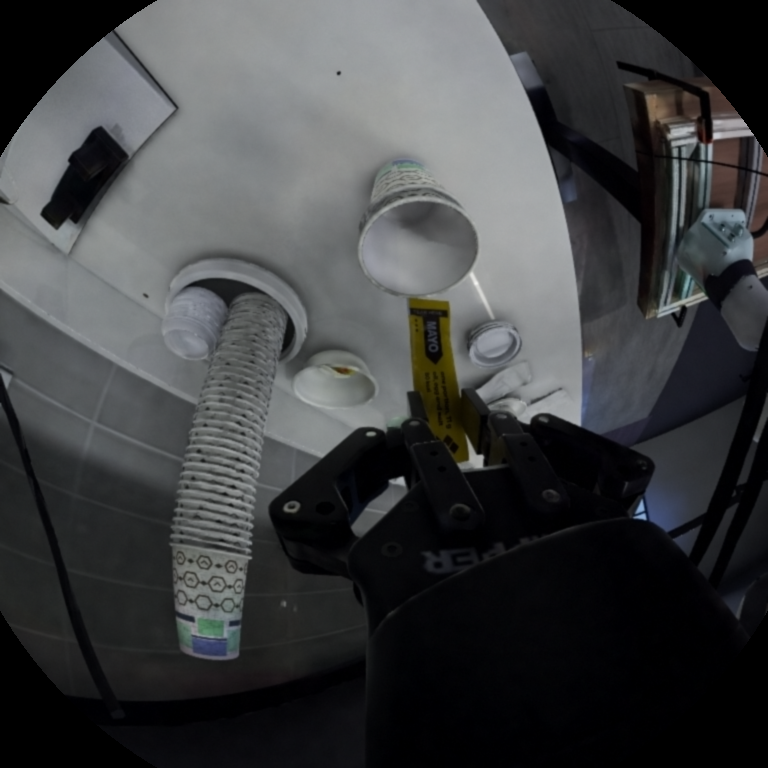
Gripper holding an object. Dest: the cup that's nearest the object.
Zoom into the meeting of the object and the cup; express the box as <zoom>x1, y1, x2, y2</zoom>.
<zoom>190, 130, 590, 530</zoom>
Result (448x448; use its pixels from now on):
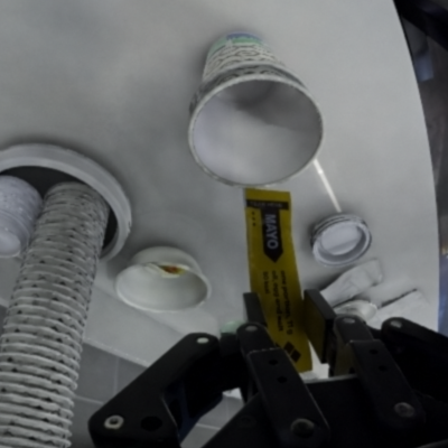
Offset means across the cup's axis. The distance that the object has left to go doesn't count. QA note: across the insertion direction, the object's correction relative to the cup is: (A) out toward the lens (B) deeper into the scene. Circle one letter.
A
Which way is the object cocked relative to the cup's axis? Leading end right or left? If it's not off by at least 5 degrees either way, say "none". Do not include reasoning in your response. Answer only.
none
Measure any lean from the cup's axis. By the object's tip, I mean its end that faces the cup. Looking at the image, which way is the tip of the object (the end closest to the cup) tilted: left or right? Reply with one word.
right
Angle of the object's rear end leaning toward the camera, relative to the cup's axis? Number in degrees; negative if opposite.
-8
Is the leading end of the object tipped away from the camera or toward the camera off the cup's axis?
toward
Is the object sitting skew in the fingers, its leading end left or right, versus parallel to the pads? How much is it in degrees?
right, 1 degree
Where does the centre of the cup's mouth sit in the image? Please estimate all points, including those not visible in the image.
[257, 137]
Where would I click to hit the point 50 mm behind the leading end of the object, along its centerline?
[275, 262]
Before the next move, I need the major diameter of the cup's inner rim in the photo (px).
131 px
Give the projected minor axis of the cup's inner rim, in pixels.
104 px
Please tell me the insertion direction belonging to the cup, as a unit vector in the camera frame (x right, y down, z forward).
[-0.04, -0.85, 0.52]
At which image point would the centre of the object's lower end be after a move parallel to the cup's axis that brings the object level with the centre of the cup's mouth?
[260, 157]
